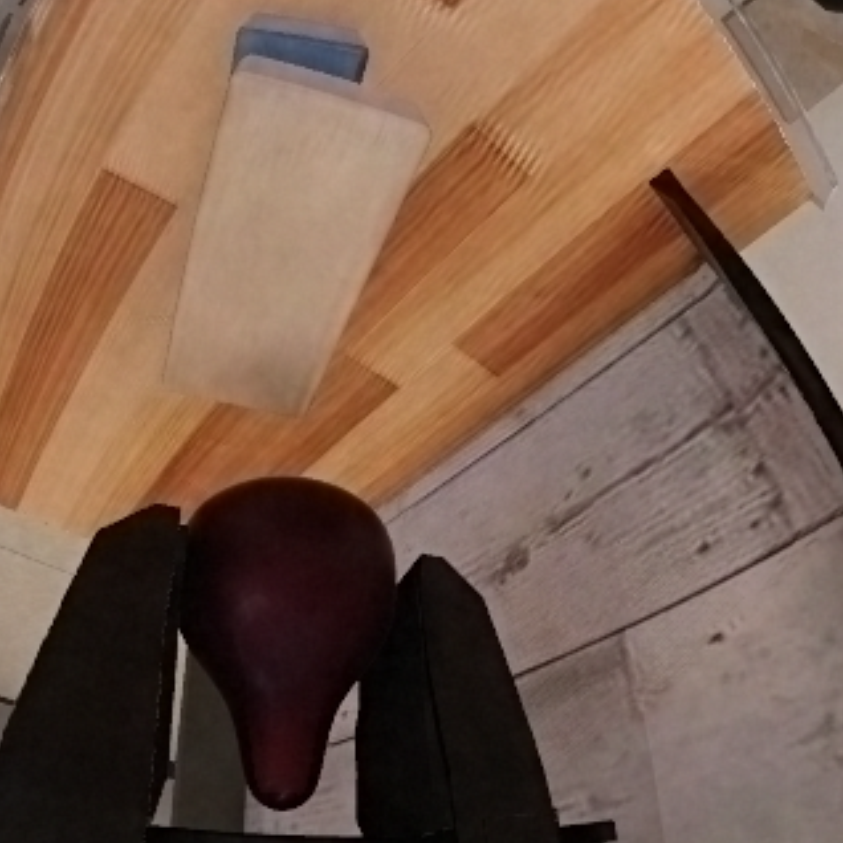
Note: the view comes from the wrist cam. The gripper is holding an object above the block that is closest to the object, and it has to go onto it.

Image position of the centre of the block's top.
(274, 276)
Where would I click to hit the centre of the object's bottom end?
(286, 521)
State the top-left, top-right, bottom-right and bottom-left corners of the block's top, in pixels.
(231, 71), (437, 132), (305, 424), (159, 393)
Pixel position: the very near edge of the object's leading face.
(291, 467)
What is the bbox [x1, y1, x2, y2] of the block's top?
[159, 71, 437, 424]
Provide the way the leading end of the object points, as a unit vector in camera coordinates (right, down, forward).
[-0.01, -0.83, 0.56]
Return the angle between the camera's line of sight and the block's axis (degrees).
32°
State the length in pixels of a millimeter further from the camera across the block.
5.3
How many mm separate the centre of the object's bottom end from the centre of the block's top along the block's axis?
30 mm
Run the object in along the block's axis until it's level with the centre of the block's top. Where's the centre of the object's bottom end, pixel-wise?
(292, 392)
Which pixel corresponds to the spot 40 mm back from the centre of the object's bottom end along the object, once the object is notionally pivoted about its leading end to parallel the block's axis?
(276, 783)
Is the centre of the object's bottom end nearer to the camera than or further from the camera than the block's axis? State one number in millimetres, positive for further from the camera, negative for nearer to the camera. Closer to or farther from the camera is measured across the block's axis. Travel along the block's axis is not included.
25
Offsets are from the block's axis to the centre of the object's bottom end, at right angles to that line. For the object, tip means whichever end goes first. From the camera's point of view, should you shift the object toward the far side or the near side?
The near side
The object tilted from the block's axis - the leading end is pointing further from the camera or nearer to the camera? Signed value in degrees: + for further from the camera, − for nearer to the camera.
-1
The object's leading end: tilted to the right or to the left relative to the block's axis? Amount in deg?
left, 1°
